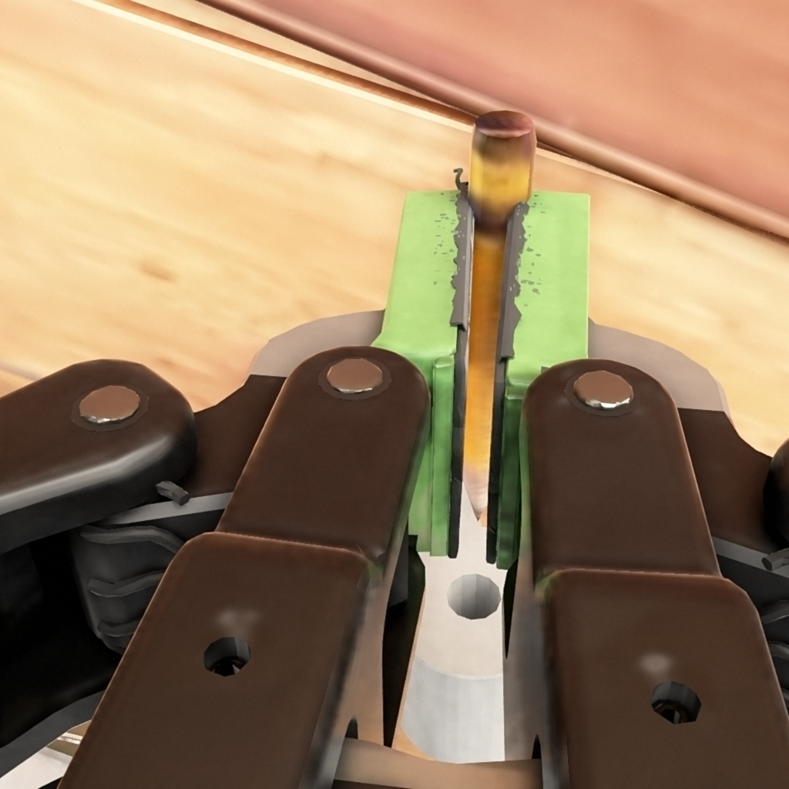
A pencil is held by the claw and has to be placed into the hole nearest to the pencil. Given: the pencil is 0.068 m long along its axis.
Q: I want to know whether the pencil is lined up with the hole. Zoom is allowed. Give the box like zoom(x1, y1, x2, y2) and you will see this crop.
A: zoom(370, 400, 650, 680)
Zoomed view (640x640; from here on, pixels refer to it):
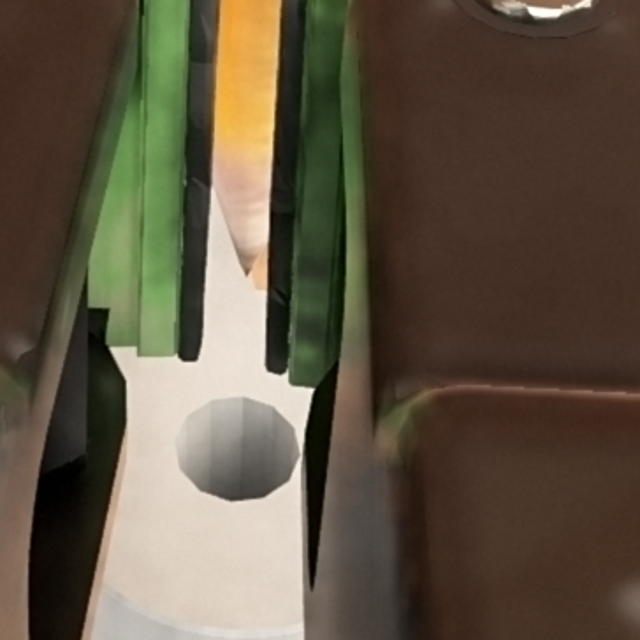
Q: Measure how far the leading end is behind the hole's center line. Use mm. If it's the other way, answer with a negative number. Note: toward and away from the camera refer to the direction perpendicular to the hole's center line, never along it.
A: 7.4
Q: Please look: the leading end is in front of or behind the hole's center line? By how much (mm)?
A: 7.4 mm behind
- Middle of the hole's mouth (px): (237, 448)
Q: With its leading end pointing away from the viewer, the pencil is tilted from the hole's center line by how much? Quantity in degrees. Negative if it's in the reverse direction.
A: -1
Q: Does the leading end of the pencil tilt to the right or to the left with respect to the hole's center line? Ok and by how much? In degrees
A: 1° left
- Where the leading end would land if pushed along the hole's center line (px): (243, 360)
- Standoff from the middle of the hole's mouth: 9.6 mm
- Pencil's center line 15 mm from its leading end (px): (255, 129)
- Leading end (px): (246, 277)
